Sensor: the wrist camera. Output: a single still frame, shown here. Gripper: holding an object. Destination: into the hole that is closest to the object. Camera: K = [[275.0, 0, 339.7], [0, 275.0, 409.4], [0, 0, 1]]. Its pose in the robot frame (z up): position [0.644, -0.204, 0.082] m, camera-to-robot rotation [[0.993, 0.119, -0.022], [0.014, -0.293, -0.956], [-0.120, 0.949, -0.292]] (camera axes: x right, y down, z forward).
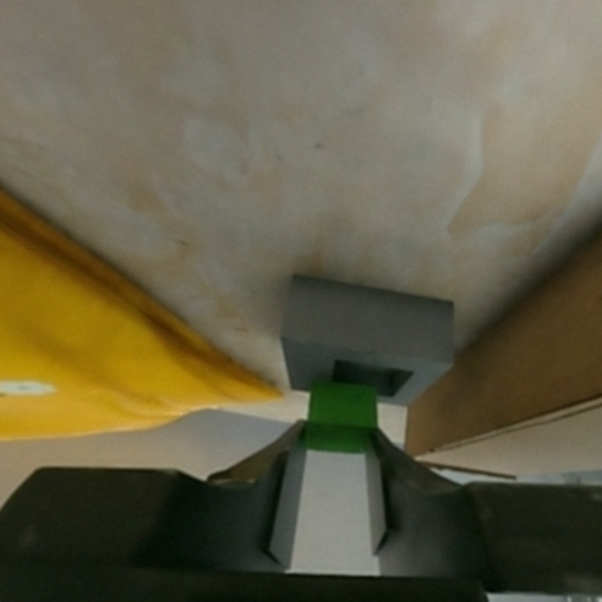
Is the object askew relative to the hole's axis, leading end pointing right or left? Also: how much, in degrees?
5° left

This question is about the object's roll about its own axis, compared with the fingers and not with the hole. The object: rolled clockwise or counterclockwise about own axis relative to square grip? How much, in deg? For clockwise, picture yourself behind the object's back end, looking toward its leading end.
9° clockwise

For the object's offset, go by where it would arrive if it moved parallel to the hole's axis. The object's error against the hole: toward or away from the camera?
Away

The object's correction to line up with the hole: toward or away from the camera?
Toward

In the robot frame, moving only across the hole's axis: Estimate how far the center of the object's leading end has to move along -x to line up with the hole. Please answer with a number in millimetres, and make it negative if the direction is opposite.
-12.5

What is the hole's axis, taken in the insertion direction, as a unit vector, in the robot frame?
[0.00, 0.00, -1.00]

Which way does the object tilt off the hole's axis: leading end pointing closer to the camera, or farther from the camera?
Farther

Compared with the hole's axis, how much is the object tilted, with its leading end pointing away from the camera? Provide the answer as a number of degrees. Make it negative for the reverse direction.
14

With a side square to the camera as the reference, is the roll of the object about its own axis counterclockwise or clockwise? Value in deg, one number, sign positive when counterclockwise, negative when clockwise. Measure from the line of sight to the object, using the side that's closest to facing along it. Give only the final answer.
-8

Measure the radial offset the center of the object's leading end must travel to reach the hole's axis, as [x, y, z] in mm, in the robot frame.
[12.5, 16.6, 0.0]

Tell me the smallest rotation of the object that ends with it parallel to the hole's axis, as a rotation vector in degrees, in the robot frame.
[14, -5, 0]
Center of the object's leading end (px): [339, 401]
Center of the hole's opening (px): [367, 381]
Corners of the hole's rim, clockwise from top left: [334, 359], [415, 371], [392, 398], [329, 388]
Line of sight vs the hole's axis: 66°
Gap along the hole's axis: 5.9 mm
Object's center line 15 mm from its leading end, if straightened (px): [335, 428]
